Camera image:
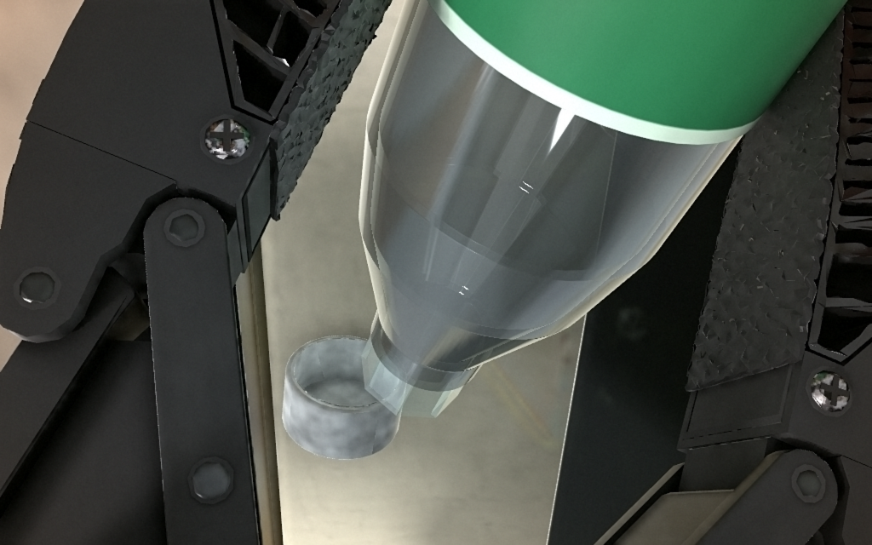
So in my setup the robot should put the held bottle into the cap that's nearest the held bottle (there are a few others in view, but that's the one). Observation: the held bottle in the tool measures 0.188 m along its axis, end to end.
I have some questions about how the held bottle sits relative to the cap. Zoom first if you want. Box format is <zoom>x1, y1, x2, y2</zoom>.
<zoom>160, 0, 700, 540</zoom>
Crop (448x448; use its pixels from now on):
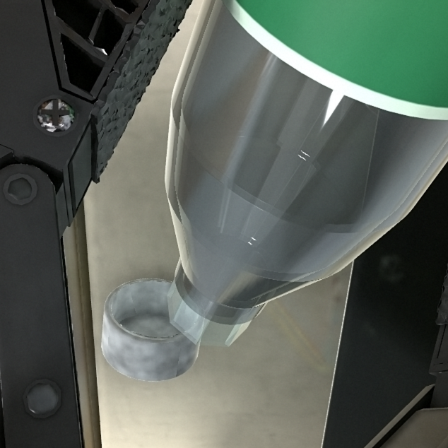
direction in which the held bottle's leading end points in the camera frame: [-0.32, 0.66, 0.67]
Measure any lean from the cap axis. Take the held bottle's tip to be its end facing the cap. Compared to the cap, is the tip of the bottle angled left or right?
Left.
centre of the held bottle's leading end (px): (207, 311)
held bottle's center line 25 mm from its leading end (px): (237, 253)
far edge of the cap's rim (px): (160, 281)
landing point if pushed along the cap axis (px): (203, 330)
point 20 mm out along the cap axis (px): (162, 251)
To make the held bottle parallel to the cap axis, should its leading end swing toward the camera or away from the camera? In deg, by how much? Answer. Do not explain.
toward, 12 degrees
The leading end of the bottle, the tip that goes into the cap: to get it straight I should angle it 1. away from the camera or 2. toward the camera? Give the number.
2
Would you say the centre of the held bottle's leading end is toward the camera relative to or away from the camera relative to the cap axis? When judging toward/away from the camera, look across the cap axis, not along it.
toward
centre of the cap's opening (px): (155, 308)
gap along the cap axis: 6.8 mm
